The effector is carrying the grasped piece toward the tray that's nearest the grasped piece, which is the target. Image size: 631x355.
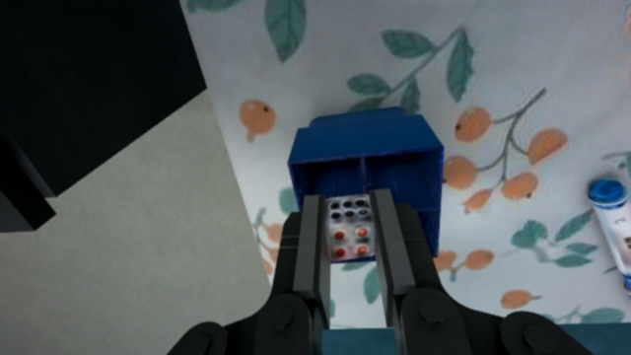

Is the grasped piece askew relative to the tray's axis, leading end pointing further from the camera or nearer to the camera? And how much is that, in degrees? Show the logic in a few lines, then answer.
If it were straight, the grasped piece would be seen about 39° from end-on
It's seen about 40° from end-on
Its tail end leans 40 - 39 = 1° further from the camera, so its leading end points nearer to the camera
Answer: 1° nearer

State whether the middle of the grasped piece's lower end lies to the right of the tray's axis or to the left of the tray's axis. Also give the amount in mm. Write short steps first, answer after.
Leading end at [348, 212], tray at [330, 190]
Gap along the axis ≈ 17.8 mm
Pushed straight in, it lands at [347, 185]
Its miss has a component of 16.7 px to the right
Scale that way ≈ 2.35 px/mm
Offset = 16.7 / 2.35 = 7.1 mm
Answer: 7.1 mm right

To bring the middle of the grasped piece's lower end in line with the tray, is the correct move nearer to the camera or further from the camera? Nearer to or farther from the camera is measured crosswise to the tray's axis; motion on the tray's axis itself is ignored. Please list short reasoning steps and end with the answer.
Leading end at [348, 212], tray at [330, 190]
Gap along the axis ≈ 17.8 mm
Pushed straight in, it lands at [347, 185]
Its miss has a component of 4.6 px nearer to the camera
Scale that way ≈ 1.94 px/mm
Offset = 4.6 / 1.94 = 2.4 mm
Answer: further

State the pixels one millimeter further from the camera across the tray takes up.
1.9

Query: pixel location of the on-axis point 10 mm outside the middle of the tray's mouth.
[330, 204]

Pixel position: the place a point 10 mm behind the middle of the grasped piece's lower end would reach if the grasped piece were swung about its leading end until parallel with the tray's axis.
[349, 230]
